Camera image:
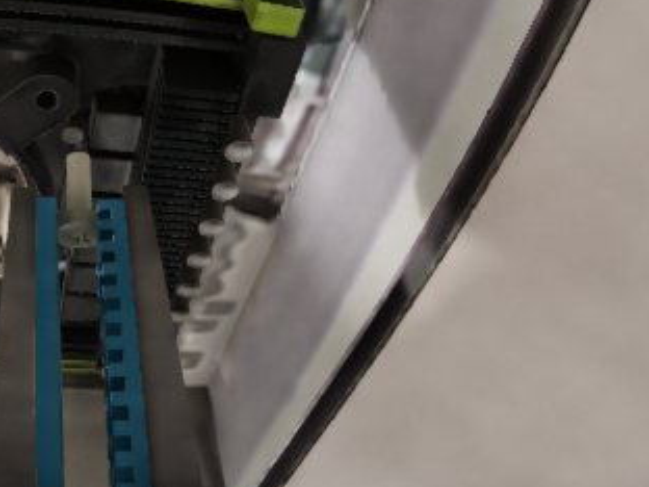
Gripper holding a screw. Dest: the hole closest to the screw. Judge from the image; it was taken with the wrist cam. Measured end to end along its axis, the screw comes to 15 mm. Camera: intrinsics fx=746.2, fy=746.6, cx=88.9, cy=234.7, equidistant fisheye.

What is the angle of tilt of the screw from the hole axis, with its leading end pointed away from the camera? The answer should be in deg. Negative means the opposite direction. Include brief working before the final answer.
If it were straight, the screw would be seen about 42° from end-on
It's seen about 56° from end-on
Its tail end leans 56 - 42 = 14° further from the camera, so its leading end points nearer to the camera
Final answer: -14
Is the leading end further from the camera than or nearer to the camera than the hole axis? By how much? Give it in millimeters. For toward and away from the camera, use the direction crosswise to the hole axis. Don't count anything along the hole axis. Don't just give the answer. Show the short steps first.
Leading end at [78, 156], hole at [46, 100]
Gap along the axis ≈ 17.8 mm
Pushed straight in, it lands at [76, 91]
Its miss has a component of 9.7 px nearer to the camera
Scale that way ≈ 4.36 px/mm
Offset = 9.7 / 4.36 = 2.2 mm
Final answer: nearer, 2.2 mm
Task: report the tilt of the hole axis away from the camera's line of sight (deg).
37°
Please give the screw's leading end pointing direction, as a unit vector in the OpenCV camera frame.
[-0.03, -0.88, 0.47]
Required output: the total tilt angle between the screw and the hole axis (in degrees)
14°
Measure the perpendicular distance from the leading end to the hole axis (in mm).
5.9 mm
